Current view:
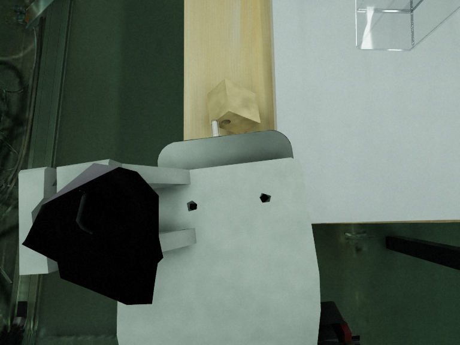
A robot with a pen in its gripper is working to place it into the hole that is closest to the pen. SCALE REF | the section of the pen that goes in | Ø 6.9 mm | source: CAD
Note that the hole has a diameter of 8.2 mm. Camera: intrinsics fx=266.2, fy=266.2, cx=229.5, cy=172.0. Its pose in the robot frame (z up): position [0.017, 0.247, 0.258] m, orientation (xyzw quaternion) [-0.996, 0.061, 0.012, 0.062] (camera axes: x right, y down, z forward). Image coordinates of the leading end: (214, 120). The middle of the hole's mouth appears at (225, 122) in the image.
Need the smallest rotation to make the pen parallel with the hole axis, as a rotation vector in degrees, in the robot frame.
[4, 0, 0]
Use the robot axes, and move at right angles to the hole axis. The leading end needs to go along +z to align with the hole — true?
no
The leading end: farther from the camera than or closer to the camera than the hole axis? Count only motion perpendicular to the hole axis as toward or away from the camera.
closer
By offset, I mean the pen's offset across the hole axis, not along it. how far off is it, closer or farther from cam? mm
closer, 5 mm
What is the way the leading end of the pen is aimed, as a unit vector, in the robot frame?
[0.00, 0.96, -0.29]
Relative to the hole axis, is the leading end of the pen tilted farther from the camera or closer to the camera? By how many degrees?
Unclear from this view: somewhere between 5° closer and 27° farther. I'd look again from closer, or from another side.
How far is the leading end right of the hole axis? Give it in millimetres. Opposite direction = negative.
-10
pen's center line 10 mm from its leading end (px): (215, 130)
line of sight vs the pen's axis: 54°
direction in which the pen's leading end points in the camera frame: [-0.11, -0.90, 0.41]
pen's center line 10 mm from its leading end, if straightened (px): (215, 130)
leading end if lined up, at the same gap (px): (225, 122)
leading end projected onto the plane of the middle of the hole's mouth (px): (214, 120)
